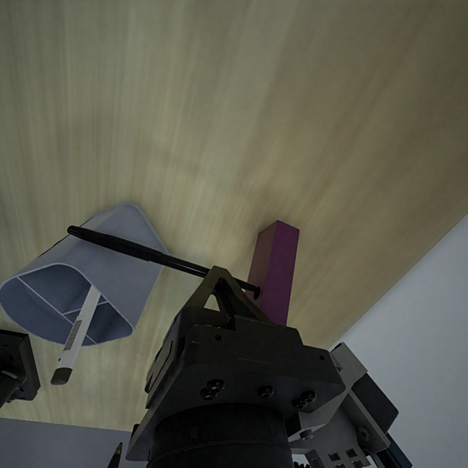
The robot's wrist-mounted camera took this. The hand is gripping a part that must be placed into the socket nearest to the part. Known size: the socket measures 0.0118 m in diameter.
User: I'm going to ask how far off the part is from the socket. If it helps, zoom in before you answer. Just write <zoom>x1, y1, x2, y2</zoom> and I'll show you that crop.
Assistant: <zoom>200, 240, 300, 340</zoom>
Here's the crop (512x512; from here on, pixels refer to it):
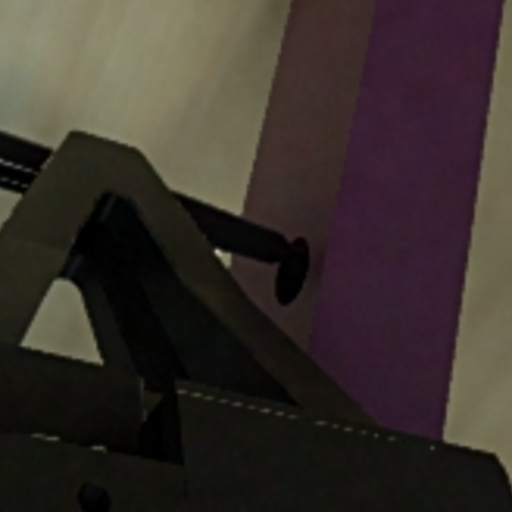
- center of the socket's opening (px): (291, 271)
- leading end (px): (285, 251)
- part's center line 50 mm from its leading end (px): (12, 163)
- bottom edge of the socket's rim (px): (281, 305)
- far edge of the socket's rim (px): (278, 266)
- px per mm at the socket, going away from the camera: 2.5
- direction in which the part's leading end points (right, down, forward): [0.91, 0.35, 0.23]
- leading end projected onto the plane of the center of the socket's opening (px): (293, 254)
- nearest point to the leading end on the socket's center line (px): (284, 268)
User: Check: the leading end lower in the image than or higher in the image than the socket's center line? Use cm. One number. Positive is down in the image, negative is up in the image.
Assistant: -0.28
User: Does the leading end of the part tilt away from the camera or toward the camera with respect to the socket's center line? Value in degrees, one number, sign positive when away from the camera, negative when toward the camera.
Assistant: 0.0
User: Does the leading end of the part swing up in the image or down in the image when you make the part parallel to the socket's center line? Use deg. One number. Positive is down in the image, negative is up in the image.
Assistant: +1.3
